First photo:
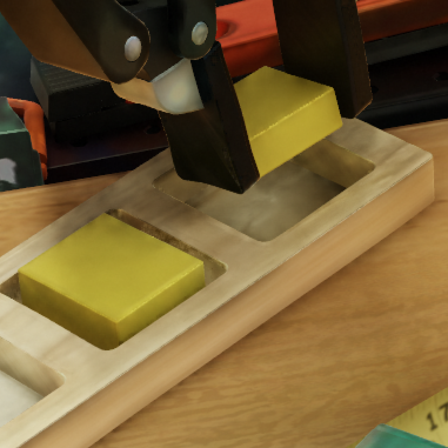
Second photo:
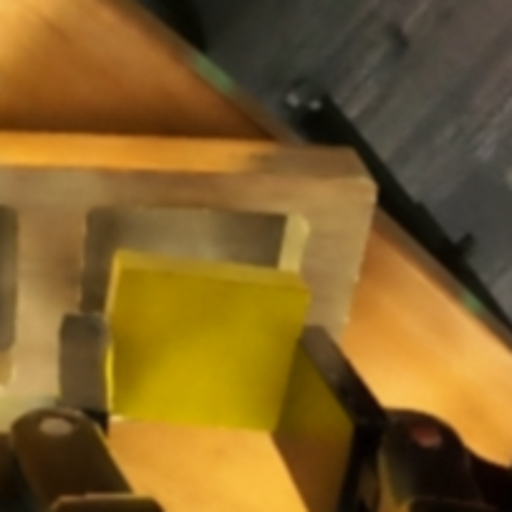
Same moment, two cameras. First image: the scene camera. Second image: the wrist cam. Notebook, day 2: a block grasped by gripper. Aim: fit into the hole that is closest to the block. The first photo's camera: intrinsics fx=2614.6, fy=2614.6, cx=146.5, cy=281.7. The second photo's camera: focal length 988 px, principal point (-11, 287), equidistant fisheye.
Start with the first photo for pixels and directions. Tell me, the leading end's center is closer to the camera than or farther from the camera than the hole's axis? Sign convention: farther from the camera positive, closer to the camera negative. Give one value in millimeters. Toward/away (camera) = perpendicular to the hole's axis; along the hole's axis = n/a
-0.1

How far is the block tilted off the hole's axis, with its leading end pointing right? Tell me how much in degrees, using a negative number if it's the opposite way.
9

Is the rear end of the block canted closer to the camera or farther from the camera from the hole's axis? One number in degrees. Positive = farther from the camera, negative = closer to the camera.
7

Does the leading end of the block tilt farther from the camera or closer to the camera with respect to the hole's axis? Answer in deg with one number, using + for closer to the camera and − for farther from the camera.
7

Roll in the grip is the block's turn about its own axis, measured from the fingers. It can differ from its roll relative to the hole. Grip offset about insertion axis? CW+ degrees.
+4°

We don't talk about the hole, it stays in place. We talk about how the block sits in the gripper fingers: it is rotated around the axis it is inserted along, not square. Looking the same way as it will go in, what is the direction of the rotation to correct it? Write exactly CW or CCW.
CCW

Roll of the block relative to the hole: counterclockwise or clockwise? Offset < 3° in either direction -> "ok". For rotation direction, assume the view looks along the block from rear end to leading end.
Clockwise
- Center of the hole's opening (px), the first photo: (264, 175)
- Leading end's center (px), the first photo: (259, 145)
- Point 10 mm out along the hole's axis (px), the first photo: (261, 140)
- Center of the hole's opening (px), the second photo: (187, 304)
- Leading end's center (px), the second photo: (192, 330)
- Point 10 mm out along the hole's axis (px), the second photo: (195, 335)
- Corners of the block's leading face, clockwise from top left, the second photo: (112, 247), (296, 270), (265, 406), (90, 388)
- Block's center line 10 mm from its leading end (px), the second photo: (201, 353)
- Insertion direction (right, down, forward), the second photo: [0.02, -0.52, 0.85]
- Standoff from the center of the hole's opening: 8.8 mm
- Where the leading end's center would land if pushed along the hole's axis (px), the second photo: (185, 303)
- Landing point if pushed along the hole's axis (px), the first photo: (262, 175)

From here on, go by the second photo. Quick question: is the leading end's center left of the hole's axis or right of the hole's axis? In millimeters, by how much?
Left, 0.3 mm
